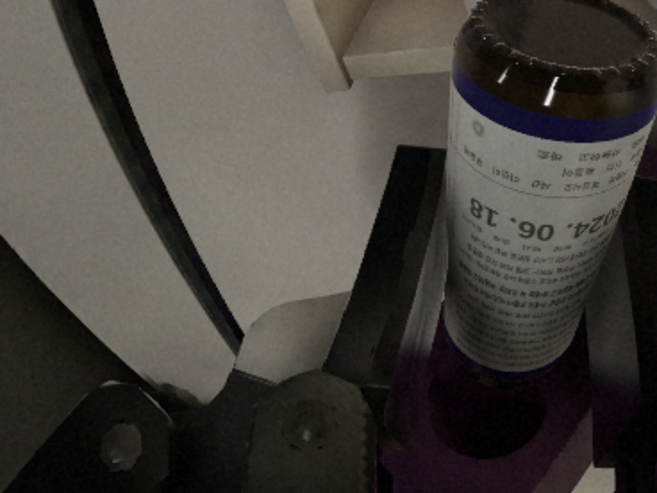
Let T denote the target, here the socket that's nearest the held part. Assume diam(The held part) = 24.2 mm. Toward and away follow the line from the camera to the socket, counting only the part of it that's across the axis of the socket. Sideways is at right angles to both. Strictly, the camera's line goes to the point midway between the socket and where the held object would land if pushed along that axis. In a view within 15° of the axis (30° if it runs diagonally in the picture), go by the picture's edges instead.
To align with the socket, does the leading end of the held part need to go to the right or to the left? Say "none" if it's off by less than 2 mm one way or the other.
left

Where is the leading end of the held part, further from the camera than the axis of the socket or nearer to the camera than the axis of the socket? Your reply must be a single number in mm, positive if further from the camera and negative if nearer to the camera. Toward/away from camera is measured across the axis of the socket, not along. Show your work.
Leading end at (503, 348), socket at (486, 399)
Gap along the axis ≈ 4.5 mm
Pushed straight in, it lands at (506, 356)
Its miss has a component of 30.2 px further from the camera
Scale that way ≈ 4.47 px/mm
Offset = 30.2 / 4.47 = 6.8 mm
Answer: 6.8

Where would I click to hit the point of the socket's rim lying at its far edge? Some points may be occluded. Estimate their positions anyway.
(464, 349)

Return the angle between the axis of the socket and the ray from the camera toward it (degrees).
21°

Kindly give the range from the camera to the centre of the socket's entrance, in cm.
11.2 cm
